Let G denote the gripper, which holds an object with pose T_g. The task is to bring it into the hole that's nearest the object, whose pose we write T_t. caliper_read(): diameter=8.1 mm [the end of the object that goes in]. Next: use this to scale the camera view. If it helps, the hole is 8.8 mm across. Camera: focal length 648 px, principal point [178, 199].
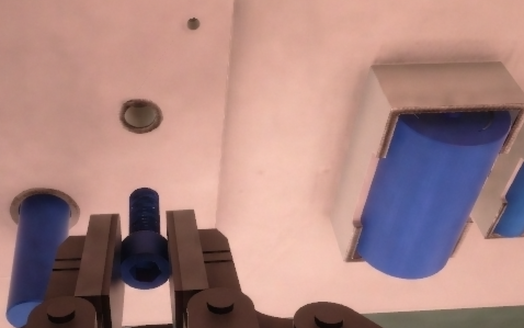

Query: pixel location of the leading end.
[144, 198]

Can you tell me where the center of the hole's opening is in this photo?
[140, 116]

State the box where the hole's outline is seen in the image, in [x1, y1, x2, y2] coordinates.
[124, 104, 155, 128]

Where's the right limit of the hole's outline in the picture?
[155, 115]

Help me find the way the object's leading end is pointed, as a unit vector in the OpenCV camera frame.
[-0.05, -0.63, 0.78]

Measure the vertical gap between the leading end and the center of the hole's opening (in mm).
23

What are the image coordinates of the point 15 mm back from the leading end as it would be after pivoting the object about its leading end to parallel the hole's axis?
[146, 240]

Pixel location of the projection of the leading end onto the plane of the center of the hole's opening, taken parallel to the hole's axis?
[141, 142]

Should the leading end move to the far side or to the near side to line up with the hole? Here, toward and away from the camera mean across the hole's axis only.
near side

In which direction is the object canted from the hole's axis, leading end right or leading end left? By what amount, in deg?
1 degree right

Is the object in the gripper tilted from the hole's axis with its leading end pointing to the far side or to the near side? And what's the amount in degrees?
7 degrees to the far side
